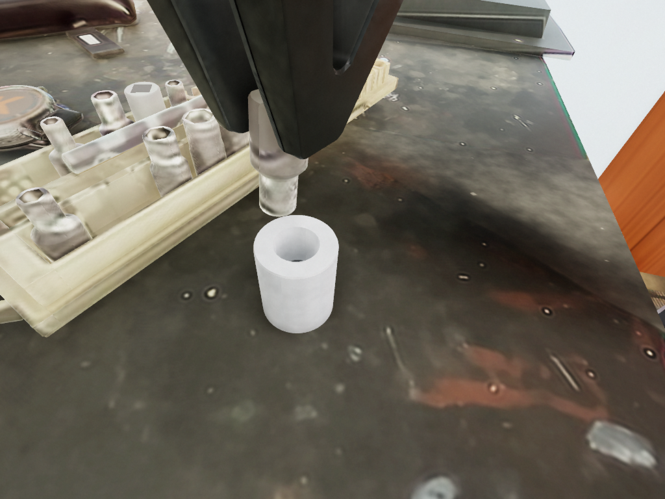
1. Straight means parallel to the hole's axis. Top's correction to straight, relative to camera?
5.2° toward the camera.
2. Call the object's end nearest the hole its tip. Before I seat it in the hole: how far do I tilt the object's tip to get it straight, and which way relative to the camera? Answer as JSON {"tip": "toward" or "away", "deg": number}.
{"tip": "away", "deg": 5.2}
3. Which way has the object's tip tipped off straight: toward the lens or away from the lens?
Toward the lens, by 5.2°.
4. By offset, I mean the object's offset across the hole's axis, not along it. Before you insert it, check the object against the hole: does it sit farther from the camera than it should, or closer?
Closer
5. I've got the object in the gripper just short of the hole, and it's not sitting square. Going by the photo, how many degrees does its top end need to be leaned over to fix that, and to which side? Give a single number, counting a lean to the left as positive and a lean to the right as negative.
5.0°
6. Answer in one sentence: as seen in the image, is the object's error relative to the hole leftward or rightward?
Its error is leftward.
